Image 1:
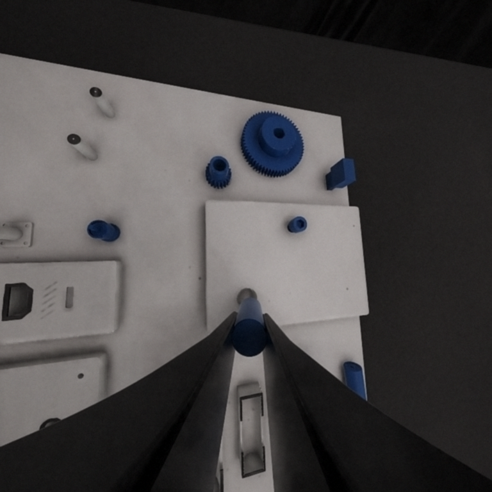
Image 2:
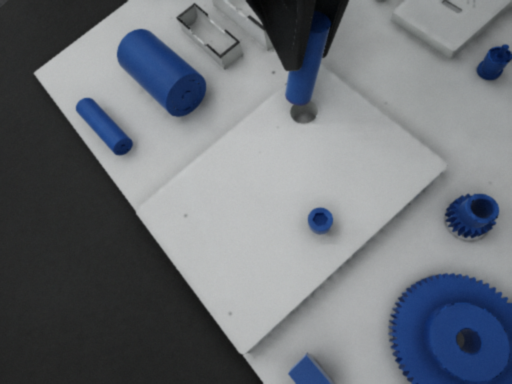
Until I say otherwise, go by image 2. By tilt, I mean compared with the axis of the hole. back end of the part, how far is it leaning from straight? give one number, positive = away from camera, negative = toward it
+8°

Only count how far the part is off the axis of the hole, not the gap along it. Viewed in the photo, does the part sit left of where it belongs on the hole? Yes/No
Yes

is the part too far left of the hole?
yes

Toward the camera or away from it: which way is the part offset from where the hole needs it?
Away

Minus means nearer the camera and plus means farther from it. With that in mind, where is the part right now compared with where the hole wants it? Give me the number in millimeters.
+4 mm

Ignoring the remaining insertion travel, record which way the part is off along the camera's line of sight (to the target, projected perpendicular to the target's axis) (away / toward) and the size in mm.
Away, 4 mm

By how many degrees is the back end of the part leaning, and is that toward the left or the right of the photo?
12°, toward the right.

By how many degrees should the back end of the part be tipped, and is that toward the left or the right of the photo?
12°, toward the left.

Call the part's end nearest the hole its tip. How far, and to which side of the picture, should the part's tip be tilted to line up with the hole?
12° to the right
